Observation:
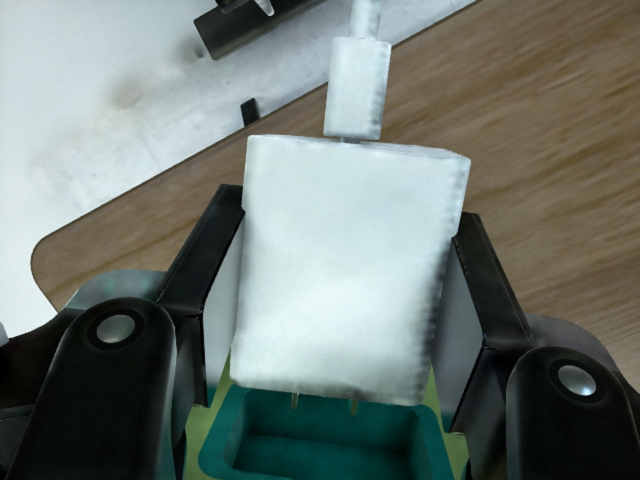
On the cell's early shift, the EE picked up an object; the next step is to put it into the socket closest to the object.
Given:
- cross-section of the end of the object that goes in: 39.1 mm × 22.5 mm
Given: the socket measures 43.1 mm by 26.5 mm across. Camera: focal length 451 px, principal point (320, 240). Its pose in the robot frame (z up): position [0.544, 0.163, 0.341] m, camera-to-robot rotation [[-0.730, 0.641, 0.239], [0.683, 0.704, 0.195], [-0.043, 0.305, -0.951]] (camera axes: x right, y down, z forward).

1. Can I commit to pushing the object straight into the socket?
Not yet. Swing the object's tail end 4 degrees toward the camera, pivoting on its leading end. Move the object 0.0024 m right and 0.0015 m toward the camera. Then guide it straight in.
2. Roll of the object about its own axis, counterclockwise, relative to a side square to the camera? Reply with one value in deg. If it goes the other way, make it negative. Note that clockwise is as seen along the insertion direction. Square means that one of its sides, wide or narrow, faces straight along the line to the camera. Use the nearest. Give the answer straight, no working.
+4
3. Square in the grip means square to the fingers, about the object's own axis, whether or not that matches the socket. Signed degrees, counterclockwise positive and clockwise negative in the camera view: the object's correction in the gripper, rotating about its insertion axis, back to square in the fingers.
-2°
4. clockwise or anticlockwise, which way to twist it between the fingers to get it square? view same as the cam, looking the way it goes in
clockwise
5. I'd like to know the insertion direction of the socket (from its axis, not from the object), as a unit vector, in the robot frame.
[0.77, 0.64, 0.00]
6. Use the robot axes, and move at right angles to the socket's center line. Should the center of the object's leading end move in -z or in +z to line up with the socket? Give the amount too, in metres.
0.0017 m +z
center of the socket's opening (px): (329, 435)
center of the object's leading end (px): (323, 404)
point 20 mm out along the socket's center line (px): (341, 356)
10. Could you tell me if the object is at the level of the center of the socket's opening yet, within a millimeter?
no
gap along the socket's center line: 0.0064 m
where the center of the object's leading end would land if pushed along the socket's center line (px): (319, 428)
